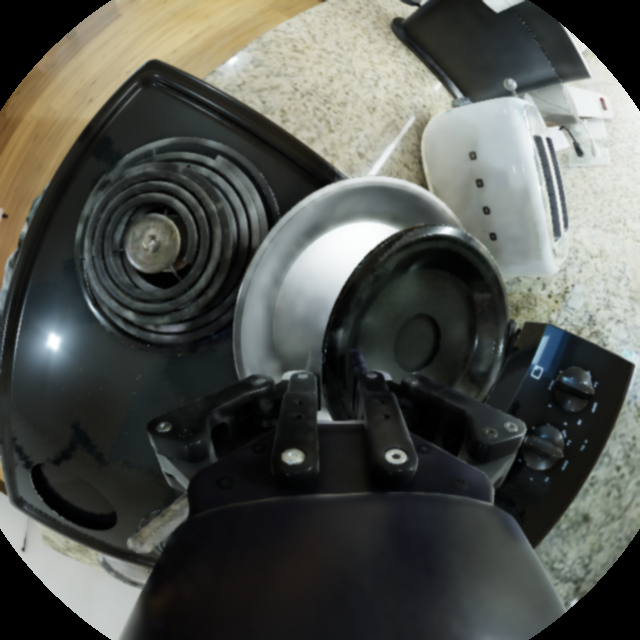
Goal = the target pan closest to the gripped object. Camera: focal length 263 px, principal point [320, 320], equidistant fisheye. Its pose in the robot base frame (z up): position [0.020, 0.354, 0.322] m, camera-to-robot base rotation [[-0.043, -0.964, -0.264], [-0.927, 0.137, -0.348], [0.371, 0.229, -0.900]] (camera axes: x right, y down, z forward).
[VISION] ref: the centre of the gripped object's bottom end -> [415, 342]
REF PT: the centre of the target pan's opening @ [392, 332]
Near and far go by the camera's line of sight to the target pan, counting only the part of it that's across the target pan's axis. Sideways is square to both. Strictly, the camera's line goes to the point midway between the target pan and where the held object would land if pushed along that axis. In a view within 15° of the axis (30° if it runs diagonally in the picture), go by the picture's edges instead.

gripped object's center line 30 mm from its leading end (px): [437, 353]
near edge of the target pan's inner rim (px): [250, 270]
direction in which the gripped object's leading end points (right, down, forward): [-0.27, -0.20, 0.94]
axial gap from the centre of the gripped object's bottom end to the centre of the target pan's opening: 51 mm
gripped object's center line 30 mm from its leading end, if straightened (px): [440, 354]
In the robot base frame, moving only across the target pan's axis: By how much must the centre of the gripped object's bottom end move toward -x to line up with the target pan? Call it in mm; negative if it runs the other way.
+8
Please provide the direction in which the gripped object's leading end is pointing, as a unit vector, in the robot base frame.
[-0.04, -0.10, -0.99]
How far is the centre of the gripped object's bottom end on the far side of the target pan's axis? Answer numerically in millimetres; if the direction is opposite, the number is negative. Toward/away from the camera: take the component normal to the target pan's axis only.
-16
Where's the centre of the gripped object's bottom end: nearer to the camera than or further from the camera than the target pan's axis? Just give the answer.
nearer
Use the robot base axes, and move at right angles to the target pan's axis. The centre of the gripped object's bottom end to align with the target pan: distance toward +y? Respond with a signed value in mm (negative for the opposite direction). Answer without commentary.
-14
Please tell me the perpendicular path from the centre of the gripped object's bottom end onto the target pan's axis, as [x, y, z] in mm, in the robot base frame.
[-7.6, -13.8, 0.0]
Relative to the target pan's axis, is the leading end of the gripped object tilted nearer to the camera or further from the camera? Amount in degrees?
further, 6°
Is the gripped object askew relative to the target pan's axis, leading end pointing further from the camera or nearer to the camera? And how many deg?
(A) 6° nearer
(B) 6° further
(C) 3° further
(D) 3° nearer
B
